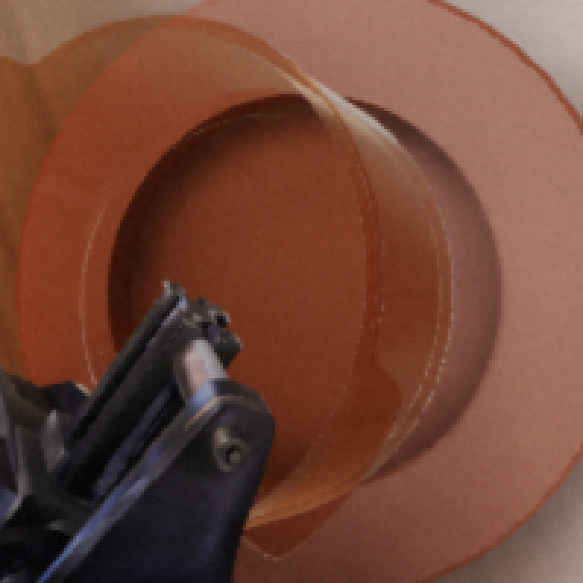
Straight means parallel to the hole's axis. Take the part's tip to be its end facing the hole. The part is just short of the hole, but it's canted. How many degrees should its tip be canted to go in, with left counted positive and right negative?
+12.6°
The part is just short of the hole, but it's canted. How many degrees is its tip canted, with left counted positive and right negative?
-12.6°
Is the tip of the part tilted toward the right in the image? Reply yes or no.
yes
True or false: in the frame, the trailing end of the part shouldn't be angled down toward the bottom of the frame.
False
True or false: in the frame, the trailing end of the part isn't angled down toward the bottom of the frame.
True
